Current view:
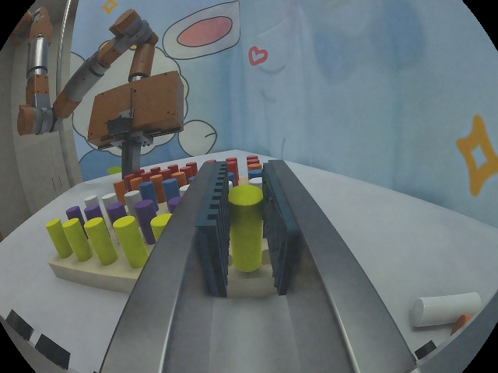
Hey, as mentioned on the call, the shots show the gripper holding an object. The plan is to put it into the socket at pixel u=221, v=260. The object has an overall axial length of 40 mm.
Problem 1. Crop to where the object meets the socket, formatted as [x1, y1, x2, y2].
[150, 170, 330, 350]
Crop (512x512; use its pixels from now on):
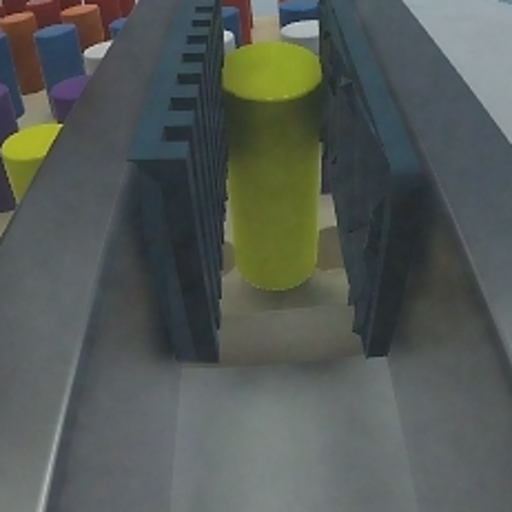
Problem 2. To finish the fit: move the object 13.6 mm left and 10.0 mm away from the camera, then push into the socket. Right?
No. Swing the object's rear end 2° left and 13° away from the camera, pivoting on its lower end. Then make that move, and slide it straight in.
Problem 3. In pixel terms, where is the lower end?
[276, 258]
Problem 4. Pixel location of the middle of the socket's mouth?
[202, 258]
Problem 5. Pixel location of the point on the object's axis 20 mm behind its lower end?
[273, 179]
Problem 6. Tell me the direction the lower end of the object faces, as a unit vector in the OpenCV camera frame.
[0.01, 0.86, 0.51]
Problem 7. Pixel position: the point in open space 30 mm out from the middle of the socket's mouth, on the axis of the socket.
[174, 123]
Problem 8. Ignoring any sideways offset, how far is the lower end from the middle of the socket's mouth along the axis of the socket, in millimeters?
5.4 mm
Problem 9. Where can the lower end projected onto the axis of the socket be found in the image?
[197, 237]
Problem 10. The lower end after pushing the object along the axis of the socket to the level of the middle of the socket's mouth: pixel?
[279, 280]
